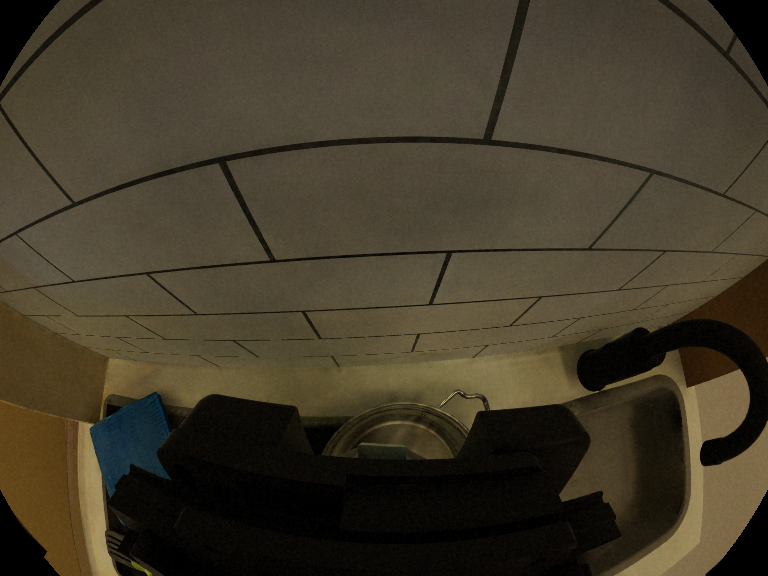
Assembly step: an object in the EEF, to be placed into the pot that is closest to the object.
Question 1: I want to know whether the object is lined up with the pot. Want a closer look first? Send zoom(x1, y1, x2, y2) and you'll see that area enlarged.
zoom(200, 226, 550, 576)
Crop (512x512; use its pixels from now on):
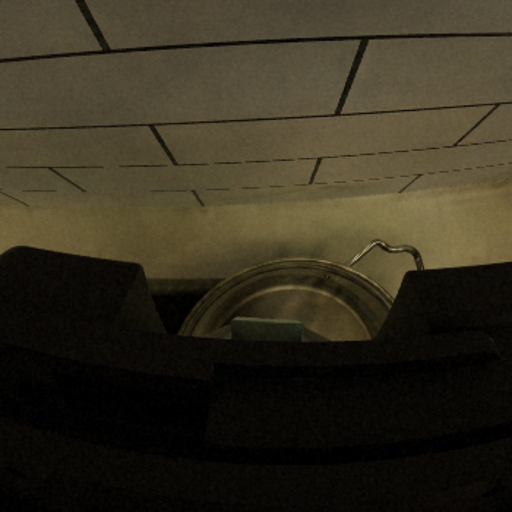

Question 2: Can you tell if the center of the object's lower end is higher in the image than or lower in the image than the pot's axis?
Higher

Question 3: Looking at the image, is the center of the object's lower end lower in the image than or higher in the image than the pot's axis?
Higher

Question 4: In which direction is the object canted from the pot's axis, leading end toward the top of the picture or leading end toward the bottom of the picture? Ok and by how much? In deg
Unclear from this view: probably between 22° up and 7° down. A closer look or another angle would help.

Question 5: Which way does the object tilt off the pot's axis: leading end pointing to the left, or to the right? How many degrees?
Hard to tell from this view: somewhere between 23° left and 7° right. I'd look again from closer, or from another side.
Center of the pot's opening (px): (297, 377)
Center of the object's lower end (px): (265, 348)
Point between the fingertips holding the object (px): (262, 335)
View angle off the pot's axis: 12°
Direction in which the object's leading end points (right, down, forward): [-0.01, 0.45, 0.90]
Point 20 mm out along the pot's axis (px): (301, 387)

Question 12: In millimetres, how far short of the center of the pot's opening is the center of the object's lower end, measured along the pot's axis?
Unclear from nearly end-on: roughly 0 to 19 mm. A look from the side would help.
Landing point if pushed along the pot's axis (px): (265, 345)
